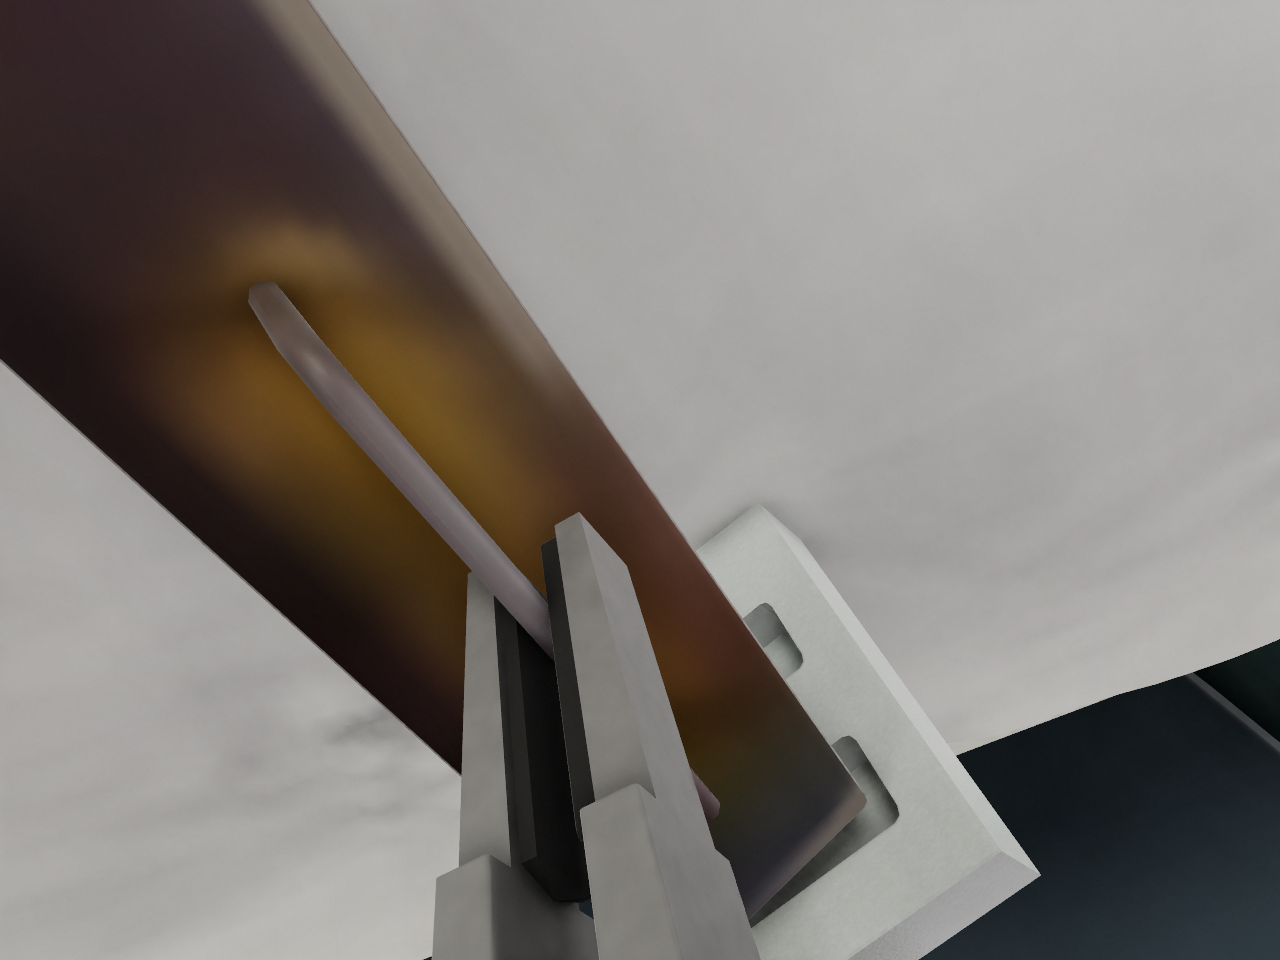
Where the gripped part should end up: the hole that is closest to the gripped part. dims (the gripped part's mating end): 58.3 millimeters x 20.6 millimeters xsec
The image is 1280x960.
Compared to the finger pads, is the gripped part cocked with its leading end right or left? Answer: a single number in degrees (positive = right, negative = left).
-1

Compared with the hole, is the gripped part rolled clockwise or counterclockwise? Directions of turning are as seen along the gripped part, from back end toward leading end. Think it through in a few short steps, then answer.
Across its leading end, its midline runs from (668, 950) to (845, 779)
Matched to the hole, that would run from (656, 922) to (863, 801)
So it's rolled about 16° counterclockwise
So: counterclockwise

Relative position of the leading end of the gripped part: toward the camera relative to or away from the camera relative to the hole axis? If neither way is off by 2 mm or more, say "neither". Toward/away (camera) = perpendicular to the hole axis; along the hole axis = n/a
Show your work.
Leading end at (758, 862), hole at (777, 845)
Gap along the axis ≈ 11.3 mm
Pushed straight in, it lands at (782, 871)
Its miss has a component of 11.9 px toward the camera
Scale that way ≈ 3.61 px/mm
Offset = 11.9 / 3.61 = 3.3 mm
So: toward

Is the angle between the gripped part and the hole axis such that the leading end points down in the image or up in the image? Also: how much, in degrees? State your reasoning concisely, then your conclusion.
Leading end at (758, 862)
50 mm back along its center line: (656, 746)
If it were straight, that would be at (633, 815)
The difference has a component of 73.0 px up in the image
At about 5.09 px/mm, that's 73.0 / 5.09 = 14.3 mm
Its back end leans asin(14.3 / 50) = 17° that way, so its leading end points down in the image
So: down, 17°

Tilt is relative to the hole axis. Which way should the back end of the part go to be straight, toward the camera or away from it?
Toward the camera, by 2°.

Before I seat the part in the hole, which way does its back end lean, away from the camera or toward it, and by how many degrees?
Away from the camera, by 2 degrees.
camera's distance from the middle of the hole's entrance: 24.8 cm
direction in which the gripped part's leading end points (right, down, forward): [0.49, 0.70, 0.51]
